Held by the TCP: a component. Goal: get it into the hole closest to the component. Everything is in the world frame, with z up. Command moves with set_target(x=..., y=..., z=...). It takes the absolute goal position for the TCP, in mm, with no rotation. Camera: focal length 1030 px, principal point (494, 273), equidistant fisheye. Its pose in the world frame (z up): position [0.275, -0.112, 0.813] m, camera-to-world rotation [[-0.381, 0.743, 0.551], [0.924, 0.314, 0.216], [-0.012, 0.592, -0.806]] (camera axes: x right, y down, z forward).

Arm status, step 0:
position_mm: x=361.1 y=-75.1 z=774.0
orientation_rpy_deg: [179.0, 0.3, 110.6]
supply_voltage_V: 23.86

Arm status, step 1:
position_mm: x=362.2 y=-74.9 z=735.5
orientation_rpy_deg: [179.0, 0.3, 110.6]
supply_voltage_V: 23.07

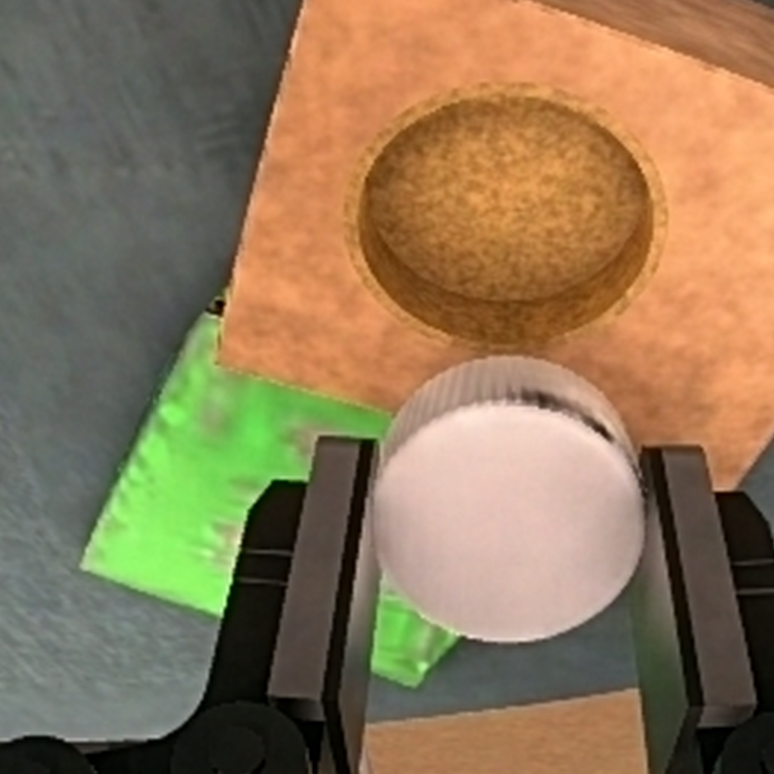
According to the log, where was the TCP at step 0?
x=361.1 y=-75.1 z=774.0
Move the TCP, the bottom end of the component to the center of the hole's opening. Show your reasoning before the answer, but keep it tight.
Now at x=362.2 y=-74.9 z=735.5
Move by x=-21.5 y=-9.4 z=-19.2
x: 362.2 - 21.5 = 340.7
y: -74.9 - 9.4 = -84.3
z: 735.5 - 19.2 = 716.3
Answer: set_target(x=340.7, y=-84.3, z=716.3)
